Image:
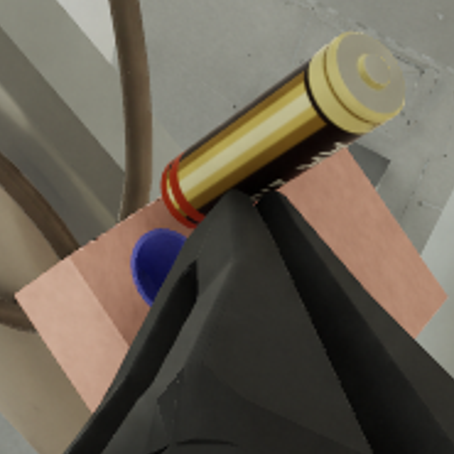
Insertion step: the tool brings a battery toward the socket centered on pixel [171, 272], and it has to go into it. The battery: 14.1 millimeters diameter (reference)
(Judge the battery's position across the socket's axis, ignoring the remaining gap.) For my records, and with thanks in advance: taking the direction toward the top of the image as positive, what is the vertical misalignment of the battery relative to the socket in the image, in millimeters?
+9.6 mm

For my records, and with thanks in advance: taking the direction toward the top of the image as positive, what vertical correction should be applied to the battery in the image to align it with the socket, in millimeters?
-9.6 mm

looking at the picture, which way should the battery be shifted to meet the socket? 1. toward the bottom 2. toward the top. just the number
1

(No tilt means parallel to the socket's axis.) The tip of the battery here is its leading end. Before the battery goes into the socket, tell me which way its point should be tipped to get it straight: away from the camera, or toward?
Toward
